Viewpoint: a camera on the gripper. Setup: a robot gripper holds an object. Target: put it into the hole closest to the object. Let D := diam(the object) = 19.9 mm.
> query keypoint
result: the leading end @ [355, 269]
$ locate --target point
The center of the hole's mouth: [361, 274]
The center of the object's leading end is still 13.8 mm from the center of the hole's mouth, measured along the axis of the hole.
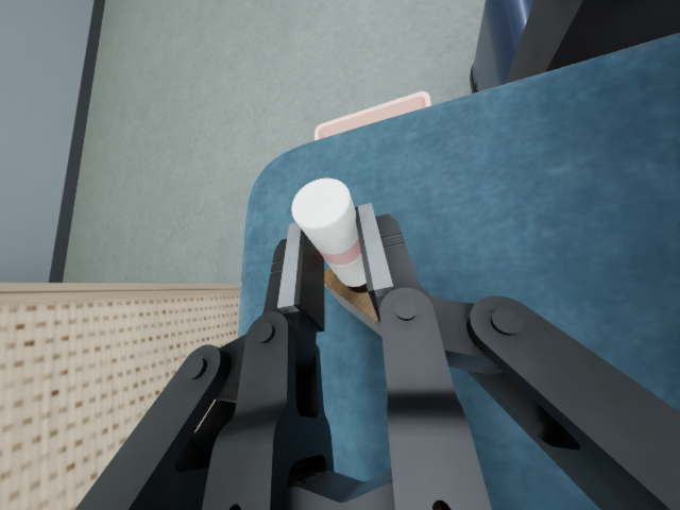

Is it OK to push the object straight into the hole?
No. Tilt the object's back end 5° further from the camera, pivoting on its leading end. Move the object 2.2 mm to the right and 2.7 mm further from the camera. Then push it straight in.
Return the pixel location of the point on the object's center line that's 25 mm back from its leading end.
[344, 249]
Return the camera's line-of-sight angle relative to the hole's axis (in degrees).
27
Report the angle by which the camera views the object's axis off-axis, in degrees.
24
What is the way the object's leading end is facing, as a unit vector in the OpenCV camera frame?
[0.25, 0.42, 0.87]
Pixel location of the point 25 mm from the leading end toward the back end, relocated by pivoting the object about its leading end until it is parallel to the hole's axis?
[344, 246]
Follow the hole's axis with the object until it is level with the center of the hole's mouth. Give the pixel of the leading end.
[360, 279]
